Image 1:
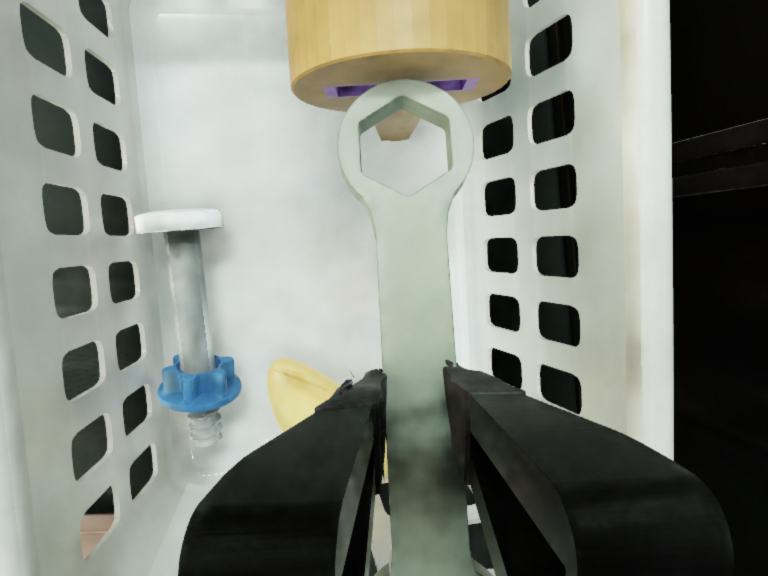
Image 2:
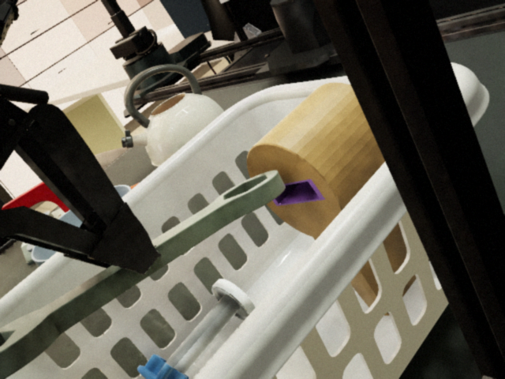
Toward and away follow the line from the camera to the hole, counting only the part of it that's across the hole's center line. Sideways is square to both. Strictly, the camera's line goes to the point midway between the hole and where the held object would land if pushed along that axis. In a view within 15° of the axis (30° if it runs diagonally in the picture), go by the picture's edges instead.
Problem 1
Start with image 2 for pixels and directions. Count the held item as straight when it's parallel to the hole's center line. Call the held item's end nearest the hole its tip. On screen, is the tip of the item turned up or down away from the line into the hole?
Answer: down
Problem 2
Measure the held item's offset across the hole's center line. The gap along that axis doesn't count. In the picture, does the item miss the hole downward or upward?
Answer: It misses upward in the picture.
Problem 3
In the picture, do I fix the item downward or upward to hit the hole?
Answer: Fix it downward in the picture.
